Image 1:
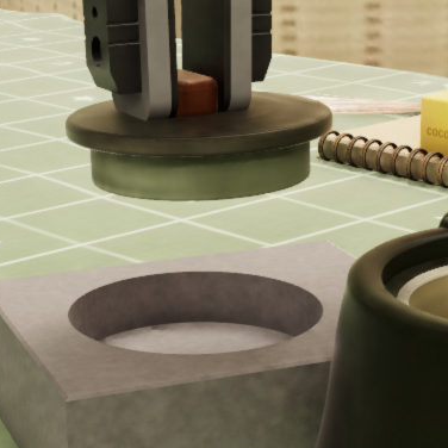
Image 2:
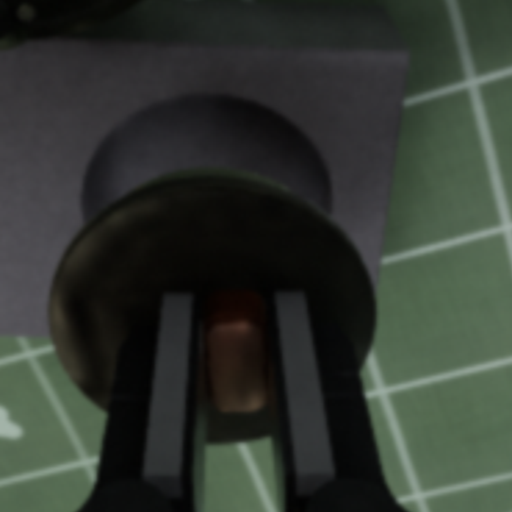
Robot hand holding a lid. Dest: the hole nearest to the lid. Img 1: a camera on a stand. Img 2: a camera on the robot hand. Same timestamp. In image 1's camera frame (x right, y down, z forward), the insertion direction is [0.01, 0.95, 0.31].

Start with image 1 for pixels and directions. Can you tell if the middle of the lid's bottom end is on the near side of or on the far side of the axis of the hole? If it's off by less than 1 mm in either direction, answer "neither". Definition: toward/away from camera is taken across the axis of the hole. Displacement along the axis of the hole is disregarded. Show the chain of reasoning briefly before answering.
Image 1: leading end at (201, 175), hole at (195, 309)
Image 2: leading end at (211, 273), hole at (206, 207)
Let g be the gap along the axis, d the offset away from image 1's camera, and s the offset to the right in image 1
s ≈ 1.8 mm
In image 1 it looks 30.0 mm out along the axis: 0.95 g + 0.32 d = 30.0
In image 2 it looks 12.5 mm out along the axis: 0.55 g + 0.77 d - 0.3 s = 12.5
Solving: g = 34.1 mm, d = -7.4 mm
=> near side

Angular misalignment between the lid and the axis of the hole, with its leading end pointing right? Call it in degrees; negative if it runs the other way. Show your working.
Leading end at (201, 175)
20 mm back along its center line: (197, 87)
If it were straight, that would be at (199, 87)
The difference has a component of 1.8 px left
At about 4.53 px/mm, that's 1.8 / 4.53 = 0.4 mm
Its back end leans asin(0.4 / 20) = 1° that way, so its leading end points right
=> +1

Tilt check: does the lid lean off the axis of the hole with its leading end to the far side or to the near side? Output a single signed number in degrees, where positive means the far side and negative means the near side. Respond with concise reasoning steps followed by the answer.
If it were straight, the lid would be seen about 76° from end-on
It's seen about 77° from end-on
Its back end leans 77 - 76 = 1° to the far side, so its leading end points to the near side
=> -1

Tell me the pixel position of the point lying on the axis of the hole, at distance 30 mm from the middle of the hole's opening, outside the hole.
(193, 186)

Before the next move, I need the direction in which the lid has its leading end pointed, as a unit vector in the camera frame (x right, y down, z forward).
[0.03, 0.96, 0.29]

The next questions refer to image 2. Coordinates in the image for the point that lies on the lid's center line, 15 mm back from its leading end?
(211, 329)

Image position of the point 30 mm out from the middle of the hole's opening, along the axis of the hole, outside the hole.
(205, 291)

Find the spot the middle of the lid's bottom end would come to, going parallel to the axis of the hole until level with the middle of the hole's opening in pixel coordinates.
(211, 179)

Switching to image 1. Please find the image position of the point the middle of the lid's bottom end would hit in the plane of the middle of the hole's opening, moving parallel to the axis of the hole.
(203, 319)
